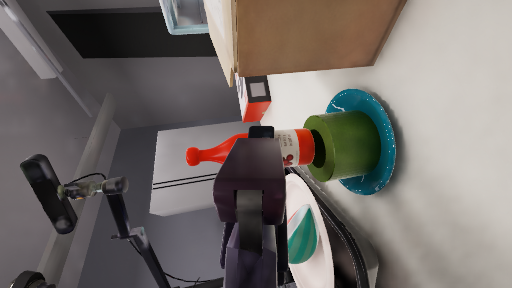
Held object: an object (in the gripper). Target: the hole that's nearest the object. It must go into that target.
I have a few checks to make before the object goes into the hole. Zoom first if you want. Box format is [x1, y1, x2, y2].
[150, 60, 350, 260]
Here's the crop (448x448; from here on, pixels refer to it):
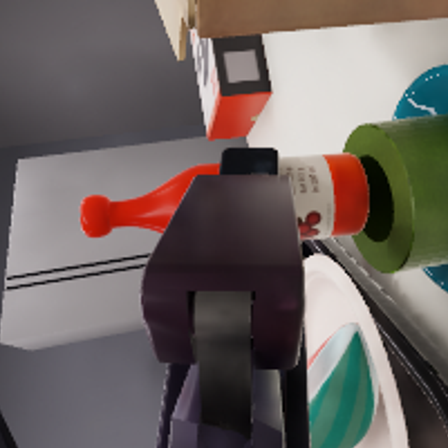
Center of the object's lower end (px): [356, 192]
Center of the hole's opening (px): [370, 198]
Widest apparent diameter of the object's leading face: 77 px
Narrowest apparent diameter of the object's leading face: 26 px
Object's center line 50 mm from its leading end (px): [235, 203]
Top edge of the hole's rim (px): [362, 155]
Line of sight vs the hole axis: 64 degrees
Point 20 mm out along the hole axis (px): [324, 206]
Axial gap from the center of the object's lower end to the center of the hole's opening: 4.7 mm
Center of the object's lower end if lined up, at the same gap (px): [359, 200]
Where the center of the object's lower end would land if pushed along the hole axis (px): [367, 191]
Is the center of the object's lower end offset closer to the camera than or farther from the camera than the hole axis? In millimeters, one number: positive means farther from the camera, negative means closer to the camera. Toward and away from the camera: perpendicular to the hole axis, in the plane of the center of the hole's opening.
1.5
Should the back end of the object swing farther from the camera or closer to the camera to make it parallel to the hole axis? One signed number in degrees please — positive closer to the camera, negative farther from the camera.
5
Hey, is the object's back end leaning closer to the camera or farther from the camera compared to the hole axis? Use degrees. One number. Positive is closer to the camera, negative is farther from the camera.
-5
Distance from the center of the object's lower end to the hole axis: 3.6 mm
